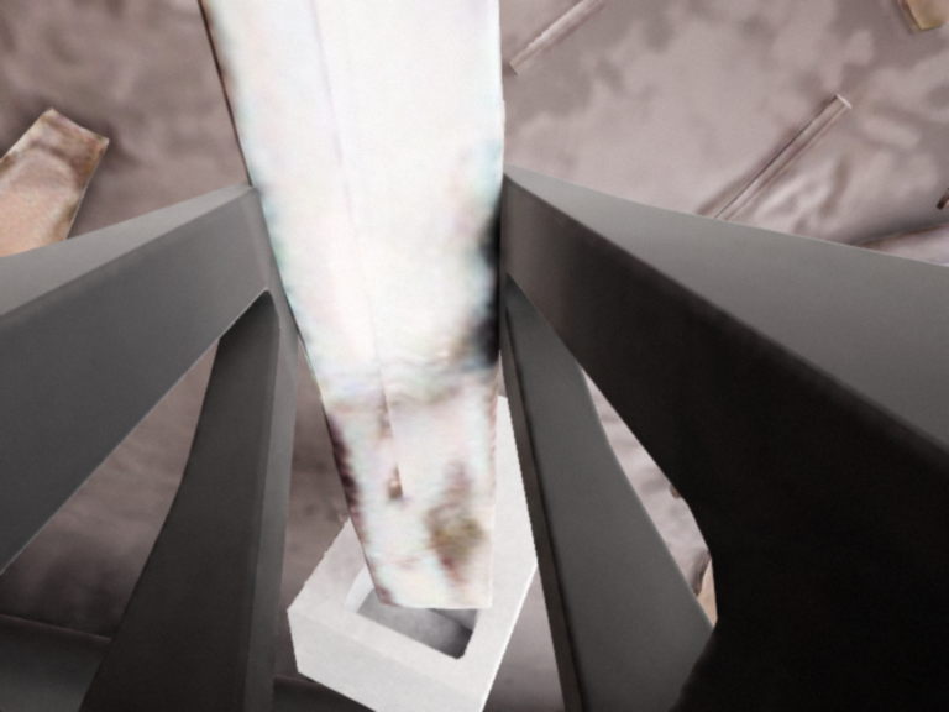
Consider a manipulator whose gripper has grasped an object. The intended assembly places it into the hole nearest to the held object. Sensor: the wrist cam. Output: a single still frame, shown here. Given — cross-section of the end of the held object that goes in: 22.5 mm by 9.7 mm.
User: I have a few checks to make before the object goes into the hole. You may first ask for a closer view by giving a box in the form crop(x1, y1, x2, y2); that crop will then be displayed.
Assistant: crop(190, 220, 640, 670)
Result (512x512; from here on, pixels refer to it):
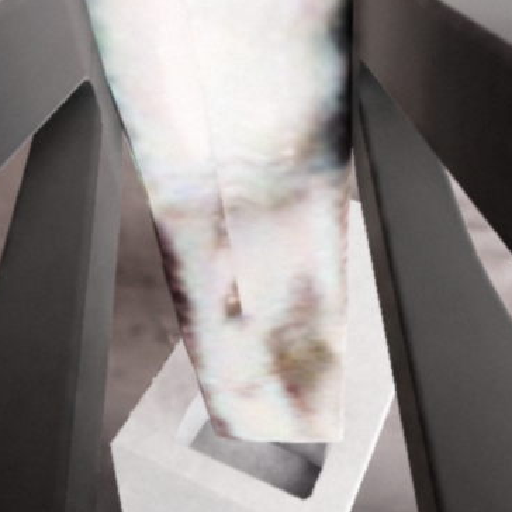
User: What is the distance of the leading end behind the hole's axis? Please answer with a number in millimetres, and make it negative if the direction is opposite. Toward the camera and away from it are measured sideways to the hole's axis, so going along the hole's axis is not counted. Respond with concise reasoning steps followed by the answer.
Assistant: Leading end at (280, 420), hole at (255, 435)
Gap along the axis ≈ 9.8 mm
Pushed straight in, it lands at (276, 445)
Its miss has a component of 8.4 px toward the viewer
Scale that way ≈ 5.29 px/mm
Offset = 8.4 / 5.29 = 1.6 mm
Final answer: -1.6
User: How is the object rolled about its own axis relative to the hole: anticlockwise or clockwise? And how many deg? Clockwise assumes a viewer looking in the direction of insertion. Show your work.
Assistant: Across its leading end, its midline runs from (219, 417) to (341, 422)
Matched to the hole, that would run from (225, 399) to (337, 441)
So it's rolled about 19° anticlockwise
Final answer: 19° anticlockwise
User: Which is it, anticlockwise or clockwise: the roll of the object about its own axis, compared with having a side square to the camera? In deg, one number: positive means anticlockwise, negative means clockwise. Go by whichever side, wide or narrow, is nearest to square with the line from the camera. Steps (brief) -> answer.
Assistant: Across its leading end, its midline runs from (219, 417) to (341, 422)
Square to the camera, that would run from (218, 431) to (340, 408)
So it's rolled about 14° clockwise
Final answer: -14
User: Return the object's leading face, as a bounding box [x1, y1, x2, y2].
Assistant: [217, 393, 341, 446]
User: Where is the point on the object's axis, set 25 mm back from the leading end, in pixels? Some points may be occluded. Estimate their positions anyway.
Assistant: (267, 339)
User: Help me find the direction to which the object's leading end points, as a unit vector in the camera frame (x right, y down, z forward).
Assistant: [0.03, 0.73, 0.68]
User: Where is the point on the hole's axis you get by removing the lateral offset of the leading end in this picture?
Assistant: (257, 408)
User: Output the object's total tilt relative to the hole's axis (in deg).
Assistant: 8
